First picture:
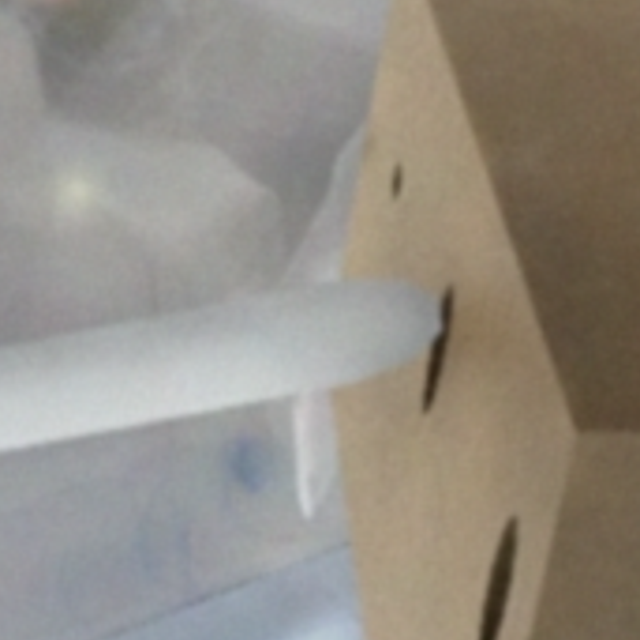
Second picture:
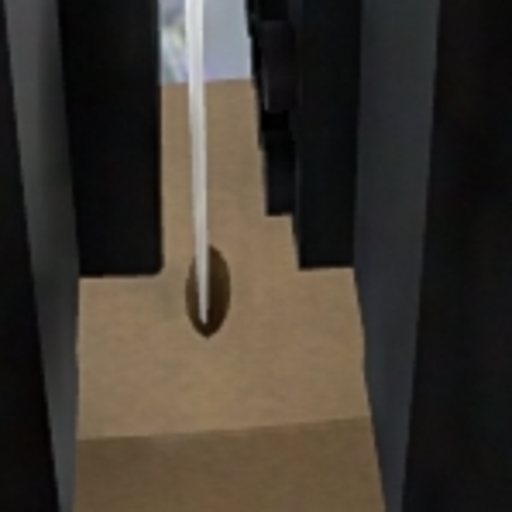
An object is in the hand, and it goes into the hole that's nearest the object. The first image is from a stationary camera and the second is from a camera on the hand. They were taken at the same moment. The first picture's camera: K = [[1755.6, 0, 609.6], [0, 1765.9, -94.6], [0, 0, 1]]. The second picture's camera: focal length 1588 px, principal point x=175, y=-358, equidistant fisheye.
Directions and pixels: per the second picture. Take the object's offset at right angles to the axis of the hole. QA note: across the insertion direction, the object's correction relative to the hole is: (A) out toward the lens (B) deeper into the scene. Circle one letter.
B

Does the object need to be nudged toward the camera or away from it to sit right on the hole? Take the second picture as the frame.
Away from it

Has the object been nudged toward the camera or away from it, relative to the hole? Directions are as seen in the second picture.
Toward it

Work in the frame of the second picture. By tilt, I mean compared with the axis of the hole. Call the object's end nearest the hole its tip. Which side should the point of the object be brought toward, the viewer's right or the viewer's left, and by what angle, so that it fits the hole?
The viewer's right, 1.7°

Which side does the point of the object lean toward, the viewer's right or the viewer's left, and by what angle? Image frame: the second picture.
The viewer's left, 1.7°

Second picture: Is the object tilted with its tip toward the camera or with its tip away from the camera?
It's tilted 18.0° with its tip toward the camera.

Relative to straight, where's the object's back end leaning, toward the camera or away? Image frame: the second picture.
It's leaning away from the camera.

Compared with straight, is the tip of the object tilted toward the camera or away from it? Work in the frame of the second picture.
The tip is tilted 18.0° toward the camera.
